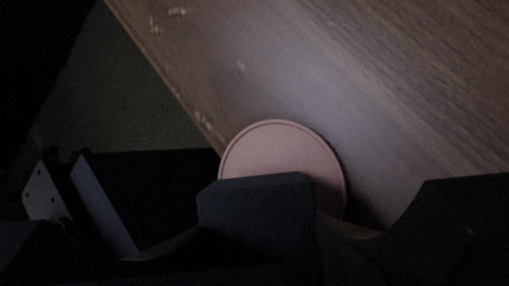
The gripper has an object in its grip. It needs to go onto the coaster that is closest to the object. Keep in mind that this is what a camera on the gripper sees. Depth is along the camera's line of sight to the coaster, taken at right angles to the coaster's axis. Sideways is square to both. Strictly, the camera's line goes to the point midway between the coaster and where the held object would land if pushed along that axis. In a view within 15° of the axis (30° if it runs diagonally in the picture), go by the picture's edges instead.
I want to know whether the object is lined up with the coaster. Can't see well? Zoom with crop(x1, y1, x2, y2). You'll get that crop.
crop(120, 36, 370, 286)
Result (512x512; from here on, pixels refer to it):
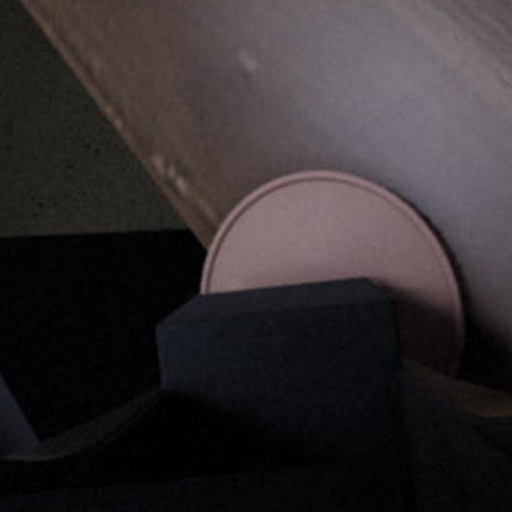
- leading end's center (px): [290, 368]
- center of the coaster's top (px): [316, 312]
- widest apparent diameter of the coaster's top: 274 px
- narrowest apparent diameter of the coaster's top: 242 px
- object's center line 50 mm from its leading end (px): [287, 425]
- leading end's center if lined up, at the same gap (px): [294, 320]
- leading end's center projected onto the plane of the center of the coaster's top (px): [312, 357]
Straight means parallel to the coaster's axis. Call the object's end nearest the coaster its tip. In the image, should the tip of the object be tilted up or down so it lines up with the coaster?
down
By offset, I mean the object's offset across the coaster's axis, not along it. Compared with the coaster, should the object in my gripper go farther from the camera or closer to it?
It should go closer to the camera.
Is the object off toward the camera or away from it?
away
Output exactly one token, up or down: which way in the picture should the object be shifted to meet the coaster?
up
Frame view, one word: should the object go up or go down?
up
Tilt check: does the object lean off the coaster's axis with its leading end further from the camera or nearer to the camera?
further
